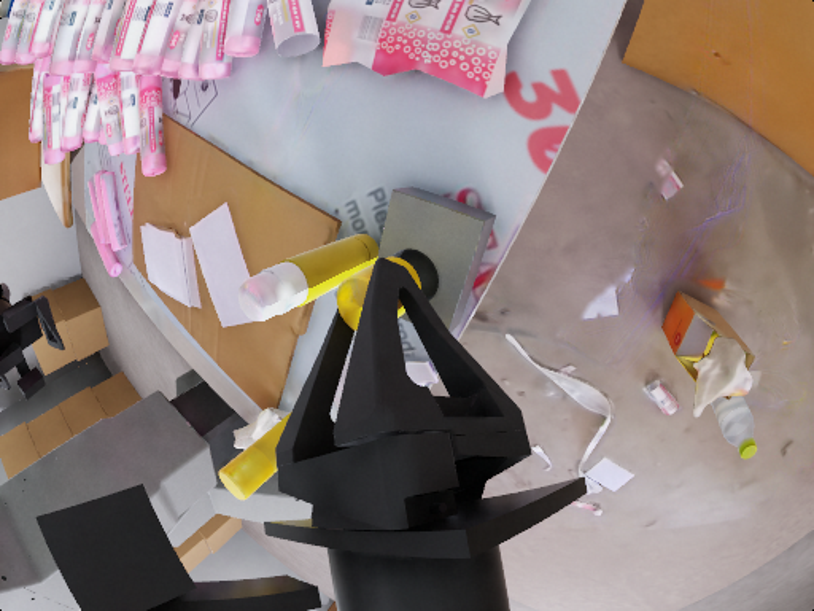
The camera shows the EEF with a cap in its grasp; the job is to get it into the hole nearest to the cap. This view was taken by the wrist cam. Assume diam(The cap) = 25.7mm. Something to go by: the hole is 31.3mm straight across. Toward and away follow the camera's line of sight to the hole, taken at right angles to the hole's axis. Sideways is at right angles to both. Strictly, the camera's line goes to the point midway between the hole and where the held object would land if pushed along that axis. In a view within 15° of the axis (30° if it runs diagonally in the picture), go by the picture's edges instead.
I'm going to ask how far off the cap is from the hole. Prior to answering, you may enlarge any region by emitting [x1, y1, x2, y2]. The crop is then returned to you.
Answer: [350, 220, 510, 380]
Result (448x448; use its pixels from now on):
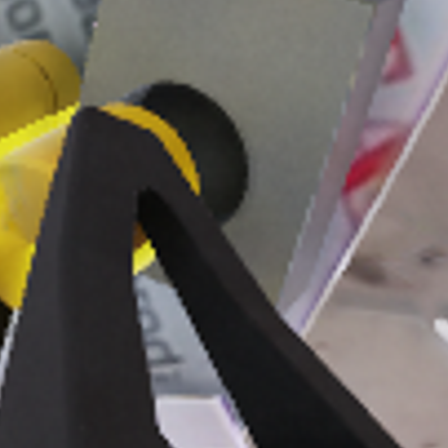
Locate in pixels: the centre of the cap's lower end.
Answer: [127, 179]
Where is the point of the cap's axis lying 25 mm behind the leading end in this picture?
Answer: [45, 233]
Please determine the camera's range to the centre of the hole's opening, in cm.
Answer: 18.7 cm
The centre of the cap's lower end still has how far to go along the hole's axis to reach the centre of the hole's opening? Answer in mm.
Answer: 25.1 mm
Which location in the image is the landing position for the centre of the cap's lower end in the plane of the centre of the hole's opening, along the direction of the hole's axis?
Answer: [190, 139]
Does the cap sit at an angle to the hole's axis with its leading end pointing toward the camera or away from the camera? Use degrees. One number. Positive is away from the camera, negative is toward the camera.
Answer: -1
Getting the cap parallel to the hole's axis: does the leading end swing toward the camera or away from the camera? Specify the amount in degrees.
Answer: Away, 1°
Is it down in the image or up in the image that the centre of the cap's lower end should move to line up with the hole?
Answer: Down
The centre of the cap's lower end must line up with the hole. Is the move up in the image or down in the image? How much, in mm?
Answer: Down, 1.6 mm
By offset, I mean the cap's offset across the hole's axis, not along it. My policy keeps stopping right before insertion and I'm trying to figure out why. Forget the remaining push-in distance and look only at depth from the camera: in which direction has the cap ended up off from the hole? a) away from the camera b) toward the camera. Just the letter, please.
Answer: b
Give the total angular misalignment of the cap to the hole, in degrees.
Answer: 2°
